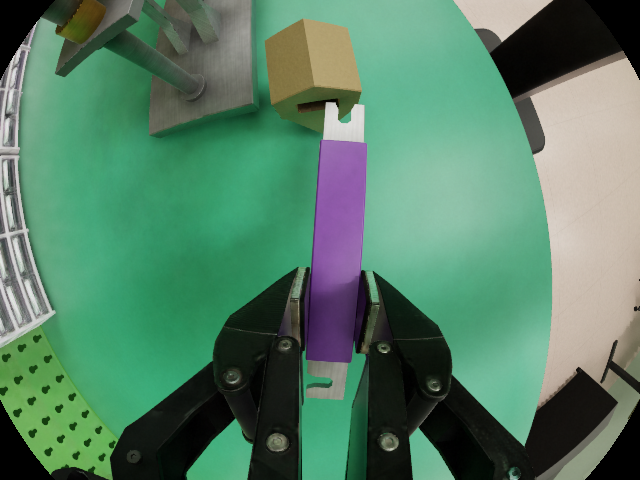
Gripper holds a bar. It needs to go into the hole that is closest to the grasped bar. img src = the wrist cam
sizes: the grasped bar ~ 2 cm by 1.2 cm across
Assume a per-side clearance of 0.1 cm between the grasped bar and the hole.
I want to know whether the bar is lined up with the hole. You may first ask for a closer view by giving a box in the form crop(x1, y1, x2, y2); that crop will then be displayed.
crop(220, 0, 470, 250)
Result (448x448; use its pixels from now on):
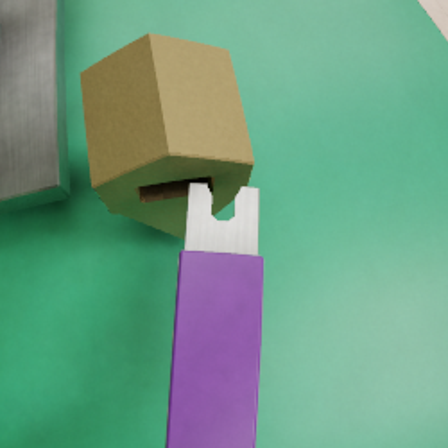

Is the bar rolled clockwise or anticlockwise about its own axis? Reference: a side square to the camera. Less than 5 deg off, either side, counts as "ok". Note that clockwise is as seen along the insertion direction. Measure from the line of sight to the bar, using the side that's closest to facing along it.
ok

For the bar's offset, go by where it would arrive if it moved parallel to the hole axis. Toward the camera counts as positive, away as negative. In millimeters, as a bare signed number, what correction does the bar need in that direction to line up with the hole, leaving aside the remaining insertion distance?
-11.0

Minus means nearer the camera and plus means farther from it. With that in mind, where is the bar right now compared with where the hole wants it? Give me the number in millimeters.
-11.0 mm

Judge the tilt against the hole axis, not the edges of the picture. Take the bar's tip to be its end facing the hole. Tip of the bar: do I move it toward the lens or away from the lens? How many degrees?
Toward the lens, 11°

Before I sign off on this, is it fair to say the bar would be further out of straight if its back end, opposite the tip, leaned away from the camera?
No

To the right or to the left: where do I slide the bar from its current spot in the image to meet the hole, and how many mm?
To the left, 12.9 mm

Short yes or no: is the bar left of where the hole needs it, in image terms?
No

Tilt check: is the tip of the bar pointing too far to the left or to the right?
right

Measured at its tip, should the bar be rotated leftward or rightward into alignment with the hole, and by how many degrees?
Leftward, 11°
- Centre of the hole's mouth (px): (175, 189)
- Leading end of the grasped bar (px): (223, 188)
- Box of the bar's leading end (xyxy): [188, 182, 259, 195]
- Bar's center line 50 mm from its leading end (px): (214, 376)
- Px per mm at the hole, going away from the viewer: 1.2
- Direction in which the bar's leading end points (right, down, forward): [0.07, -1.00, 0.00]
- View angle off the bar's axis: 58 deg

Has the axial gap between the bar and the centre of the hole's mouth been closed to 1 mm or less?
No
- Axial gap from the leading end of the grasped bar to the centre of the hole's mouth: 5.8 mm
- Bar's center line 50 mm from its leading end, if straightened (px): (252, 376)
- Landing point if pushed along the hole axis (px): (220, 168)
